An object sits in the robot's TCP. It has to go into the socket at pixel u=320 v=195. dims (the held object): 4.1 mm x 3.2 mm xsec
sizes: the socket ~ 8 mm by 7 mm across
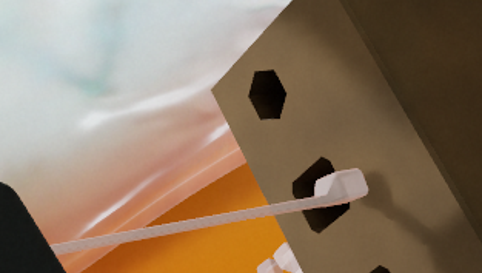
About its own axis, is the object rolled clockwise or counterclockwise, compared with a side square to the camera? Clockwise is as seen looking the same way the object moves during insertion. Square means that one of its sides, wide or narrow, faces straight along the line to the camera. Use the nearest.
Counterclockwise
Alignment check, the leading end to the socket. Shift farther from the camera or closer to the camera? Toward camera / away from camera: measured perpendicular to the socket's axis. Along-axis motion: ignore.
Farther
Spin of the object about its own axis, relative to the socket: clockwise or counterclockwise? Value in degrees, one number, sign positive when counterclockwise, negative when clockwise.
-13
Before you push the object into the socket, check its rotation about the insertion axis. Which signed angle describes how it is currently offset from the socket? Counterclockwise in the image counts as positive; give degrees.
-13°
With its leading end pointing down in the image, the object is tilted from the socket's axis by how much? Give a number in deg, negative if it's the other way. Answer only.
0
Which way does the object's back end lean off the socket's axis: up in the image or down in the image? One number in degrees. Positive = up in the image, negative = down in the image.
0
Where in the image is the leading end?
[355, 185]
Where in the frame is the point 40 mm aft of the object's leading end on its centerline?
[56, 238]
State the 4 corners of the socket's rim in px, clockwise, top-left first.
[288, 185], [325, 152], [353, 205], [315, 237]
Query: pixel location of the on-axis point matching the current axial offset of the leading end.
[310, 197]
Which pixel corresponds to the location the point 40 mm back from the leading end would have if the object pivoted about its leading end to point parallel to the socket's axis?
[54, 237]
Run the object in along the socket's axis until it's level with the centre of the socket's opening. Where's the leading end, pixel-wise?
[365, 183]
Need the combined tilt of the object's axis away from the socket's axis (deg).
1°
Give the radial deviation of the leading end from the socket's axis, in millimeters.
7.5 mm
